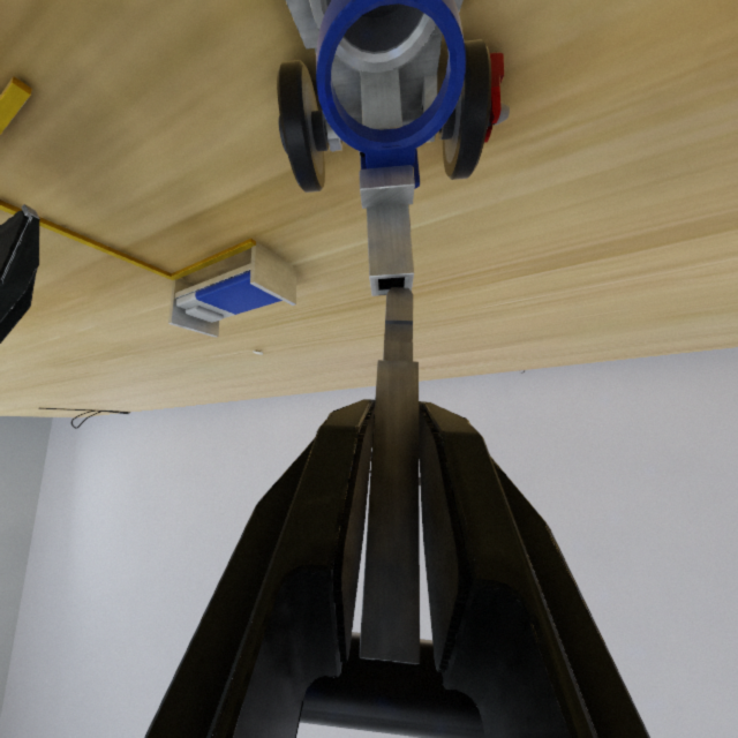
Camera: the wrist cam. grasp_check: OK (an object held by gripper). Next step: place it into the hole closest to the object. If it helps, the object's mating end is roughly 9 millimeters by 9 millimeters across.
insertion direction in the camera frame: [-0.04, -0.98, 0.21]
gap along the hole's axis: 2.9 mm
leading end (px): [399, 293]

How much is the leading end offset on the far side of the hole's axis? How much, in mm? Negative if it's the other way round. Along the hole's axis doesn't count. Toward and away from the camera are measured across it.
0.3
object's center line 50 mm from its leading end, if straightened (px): [409, 437]
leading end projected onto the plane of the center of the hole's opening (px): [399, 285]
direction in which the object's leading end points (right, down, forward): [0.07, -0.89, 0.45]
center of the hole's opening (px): [391, 285]
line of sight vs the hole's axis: 63.0°
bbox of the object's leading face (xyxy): [389, 285, 410, 300]

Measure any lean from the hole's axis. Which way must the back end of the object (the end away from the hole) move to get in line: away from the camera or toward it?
Away from the camera
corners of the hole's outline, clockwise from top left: [376, 279], [406, 277], [405, 291], [377, 293]

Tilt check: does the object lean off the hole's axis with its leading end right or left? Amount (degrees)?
right, 4.5°

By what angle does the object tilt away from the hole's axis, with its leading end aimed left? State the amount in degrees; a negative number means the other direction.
-4.5
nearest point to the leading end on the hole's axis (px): [392, 293]
